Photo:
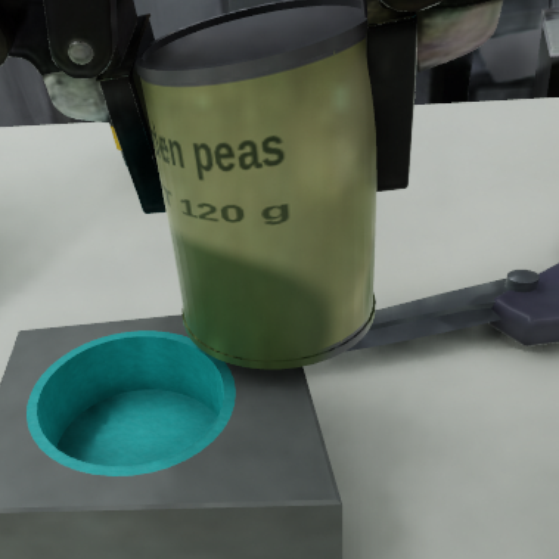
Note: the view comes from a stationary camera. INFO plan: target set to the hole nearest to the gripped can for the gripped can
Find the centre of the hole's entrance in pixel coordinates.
[128, 393]
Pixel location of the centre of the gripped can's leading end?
[273, 307]
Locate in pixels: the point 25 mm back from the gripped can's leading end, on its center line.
[263, 212]
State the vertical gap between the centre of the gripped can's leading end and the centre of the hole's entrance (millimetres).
7.5 mm
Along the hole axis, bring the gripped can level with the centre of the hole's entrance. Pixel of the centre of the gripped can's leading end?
[275, 334]
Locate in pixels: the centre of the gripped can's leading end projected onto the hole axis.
[123, 367]
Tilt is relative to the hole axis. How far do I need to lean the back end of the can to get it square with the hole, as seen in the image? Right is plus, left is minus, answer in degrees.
2°
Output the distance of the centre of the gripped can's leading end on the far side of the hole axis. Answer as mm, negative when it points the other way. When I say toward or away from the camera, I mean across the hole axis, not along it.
16.6
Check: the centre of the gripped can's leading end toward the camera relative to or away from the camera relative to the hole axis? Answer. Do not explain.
away
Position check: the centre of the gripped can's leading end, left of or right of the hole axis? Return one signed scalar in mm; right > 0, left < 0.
35.0
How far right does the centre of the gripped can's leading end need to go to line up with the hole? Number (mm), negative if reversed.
-35.0
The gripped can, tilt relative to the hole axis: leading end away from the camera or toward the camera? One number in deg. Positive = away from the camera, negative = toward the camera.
2
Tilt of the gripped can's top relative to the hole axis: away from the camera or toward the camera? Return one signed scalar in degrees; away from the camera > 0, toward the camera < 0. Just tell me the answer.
-2
